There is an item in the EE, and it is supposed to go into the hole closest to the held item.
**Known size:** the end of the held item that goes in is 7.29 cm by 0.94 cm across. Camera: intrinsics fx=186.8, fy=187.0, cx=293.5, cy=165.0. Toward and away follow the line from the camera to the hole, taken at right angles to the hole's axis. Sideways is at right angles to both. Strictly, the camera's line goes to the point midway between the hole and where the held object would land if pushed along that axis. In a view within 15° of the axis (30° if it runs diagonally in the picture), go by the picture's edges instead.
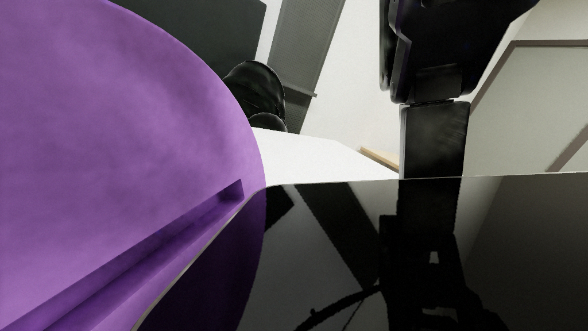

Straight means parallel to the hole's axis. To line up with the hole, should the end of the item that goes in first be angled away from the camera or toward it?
away

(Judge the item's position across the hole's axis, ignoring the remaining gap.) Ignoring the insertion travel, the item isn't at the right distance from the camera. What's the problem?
It's too far from the camera.

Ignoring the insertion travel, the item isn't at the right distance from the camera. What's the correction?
Bring it closer to the camera.

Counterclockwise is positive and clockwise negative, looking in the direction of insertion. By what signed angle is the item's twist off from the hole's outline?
+1.8°

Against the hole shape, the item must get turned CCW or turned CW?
CW

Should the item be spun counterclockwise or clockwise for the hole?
Clockwise

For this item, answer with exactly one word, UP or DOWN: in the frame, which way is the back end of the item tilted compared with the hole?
UP

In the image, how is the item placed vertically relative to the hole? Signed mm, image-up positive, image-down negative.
-2.4 mm
